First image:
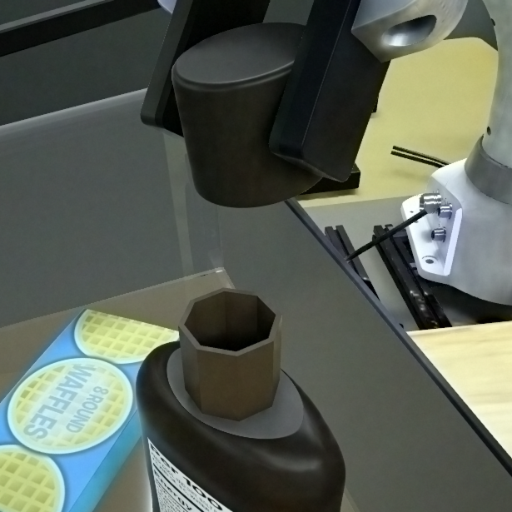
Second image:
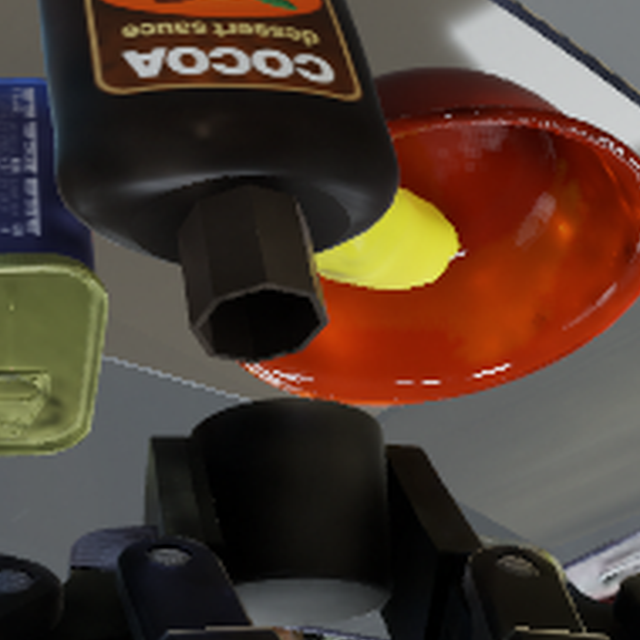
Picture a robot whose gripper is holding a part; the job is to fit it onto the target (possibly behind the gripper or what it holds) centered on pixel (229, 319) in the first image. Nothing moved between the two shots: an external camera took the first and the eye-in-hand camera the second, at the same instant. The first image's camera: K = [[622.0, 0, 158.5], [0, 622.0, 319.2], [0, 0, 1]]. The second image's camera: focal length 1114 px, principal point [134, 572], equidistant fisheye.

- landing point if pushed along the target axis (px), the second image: [255, 272]
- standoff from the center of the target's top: 32.4 mm
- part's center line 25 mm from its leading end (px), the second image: [291, 595]
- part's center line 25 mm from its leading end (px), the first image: [243, 59]
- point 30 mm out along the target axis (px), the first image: [225, 214]
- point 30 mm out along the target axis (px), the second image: [285, 472]
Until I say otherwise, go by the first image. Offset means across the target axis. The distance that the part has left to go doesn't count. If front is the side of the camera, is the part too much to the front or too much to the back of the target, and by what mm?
Too much to the back, 14.1 mm.
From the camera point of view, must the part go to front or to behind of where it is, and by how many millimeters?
To front, 14.1 mm
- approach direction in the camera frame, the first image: [0.10, 0.74, 0.66]
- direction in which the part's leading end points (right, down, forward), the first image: [0.25, 0.71, 0.66]
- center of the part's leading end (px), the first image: [260, 169]
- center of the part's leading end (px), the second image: [285, 438]
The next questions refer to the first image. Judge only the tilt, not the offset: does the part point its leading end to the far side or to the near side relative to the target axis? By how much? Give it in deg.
far side, 2°
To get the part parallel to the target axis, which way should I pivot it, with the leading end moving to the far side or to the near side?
near side
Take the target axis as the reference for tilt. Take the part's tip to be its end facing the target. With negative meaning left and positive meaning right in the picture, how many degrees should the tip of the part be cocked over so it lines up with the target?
-8°
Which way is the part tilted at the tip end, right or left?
Right
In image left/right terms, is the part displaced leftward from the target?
No
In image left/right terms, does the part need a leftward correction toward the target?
Yes
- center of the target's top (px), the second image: [260, 326]
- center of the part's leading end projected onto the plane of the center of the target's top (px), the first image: [260, 282]
